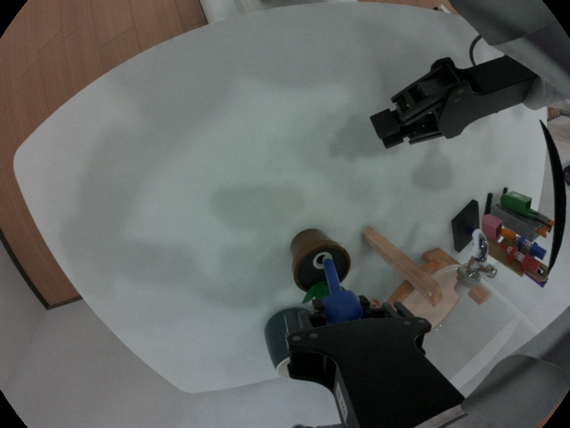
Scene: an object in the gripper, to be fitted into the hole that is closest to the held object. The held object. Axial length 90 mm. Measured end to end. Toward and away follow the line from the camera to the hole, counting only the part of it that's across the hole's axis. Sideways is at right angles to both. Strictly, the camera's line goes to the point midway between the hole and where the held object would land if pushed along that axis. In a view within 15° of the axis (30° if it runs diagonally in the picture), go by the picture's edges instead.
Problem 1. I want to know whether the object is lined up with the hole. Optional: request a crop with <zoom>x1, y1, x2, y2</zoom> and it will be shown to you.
<zoom>280, 200, 380, 300</zoom>
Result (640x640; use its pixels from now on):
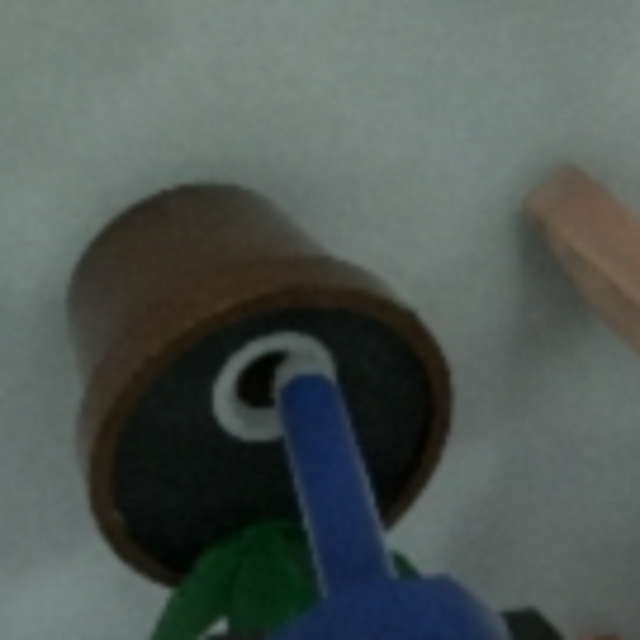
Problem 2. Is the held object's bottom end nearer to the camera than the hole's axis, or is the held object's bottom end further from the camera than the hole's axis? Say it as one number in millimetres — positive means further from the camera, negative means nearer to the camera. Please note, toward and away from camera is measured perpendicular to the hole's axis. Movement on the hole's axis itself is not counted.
-2
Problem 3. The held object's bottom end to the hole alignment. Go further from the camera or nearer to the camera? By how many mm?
2 mm further
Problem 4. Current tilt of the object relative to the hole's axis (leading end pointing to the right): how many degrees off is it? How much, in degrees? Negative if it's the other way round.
9.9
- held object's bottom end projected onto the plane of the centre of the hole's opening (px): (294, 363)
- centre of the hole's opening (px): (274, 388)
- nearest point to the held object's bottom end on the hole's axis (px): (279, 398)
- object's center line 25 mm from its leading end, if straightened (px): (354, 459)
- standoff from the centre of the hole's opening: 3 mm
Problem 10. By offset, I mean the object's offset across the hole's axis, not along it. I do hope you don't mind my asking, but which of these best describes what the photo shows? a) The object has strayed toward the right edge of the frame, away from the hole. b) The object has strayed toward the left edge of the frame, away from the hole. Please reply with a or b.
a
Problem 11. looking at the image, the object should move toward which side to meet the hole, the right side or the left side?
the left side
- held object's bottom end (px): (300, 373)
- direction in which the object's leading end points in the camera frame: [-0.02, -0.43, 0.90]
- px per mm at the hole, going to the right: 5.9
